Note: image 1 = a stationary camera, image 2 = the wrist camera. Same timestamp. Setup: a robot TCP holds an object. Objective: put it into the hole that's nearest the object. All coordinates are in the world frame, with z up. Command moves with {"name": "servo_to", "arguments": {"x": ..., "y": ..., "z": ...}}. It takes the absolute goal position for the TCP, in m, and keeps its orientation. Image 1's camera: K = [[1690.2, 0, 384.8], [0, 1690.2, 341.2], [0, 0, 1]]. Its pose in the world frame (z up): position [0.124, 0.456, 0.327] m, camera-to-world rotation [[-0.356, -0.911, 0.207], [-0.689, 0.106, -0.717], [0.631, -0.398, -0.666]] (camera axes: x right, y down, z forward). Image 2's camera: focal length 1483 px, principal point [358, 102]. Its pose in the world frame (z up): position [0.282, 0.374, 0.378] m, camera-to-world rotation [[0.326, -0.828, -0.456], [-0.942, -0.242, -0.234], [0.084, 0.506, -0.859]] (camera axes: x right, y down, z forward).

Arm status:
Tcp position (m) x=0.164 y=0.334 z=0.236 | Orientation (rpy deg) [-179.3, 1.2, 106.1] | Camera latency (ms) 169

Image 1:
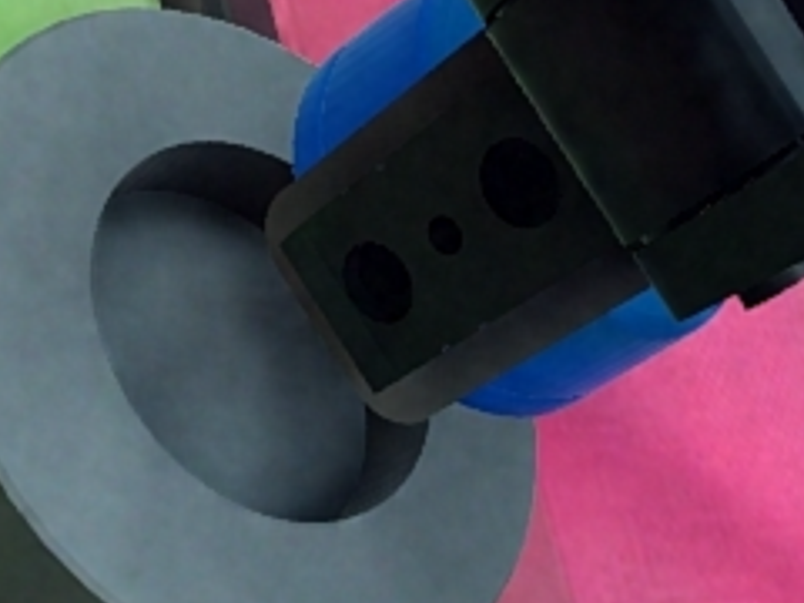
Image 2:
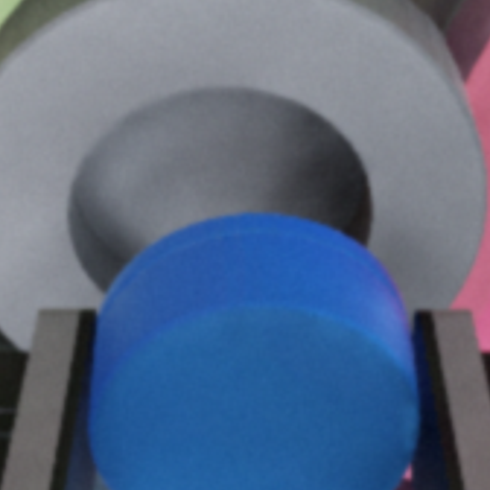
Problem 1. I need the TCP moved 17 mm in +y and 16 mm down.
{"name": "servo_to", "arguments": {"x": 0.164, "y": 0.351, "z": 0.220}}

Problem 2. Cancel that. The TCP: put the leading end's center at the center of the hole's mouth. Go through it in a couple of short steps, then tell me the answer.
Now at x=0.164 y=0.334 z=0.236
Move by x=0.001 y=0.004 z=-0.024
x: 0.164 + 0.001 = 0.165
y: 0.334 + 0.004 = 0.338
z: 0.236 - 0.024 = 0.212
So: {"name": "servo_to", "arguments": {"x": 0.165, "y": 0.338, "z": 0.212}}
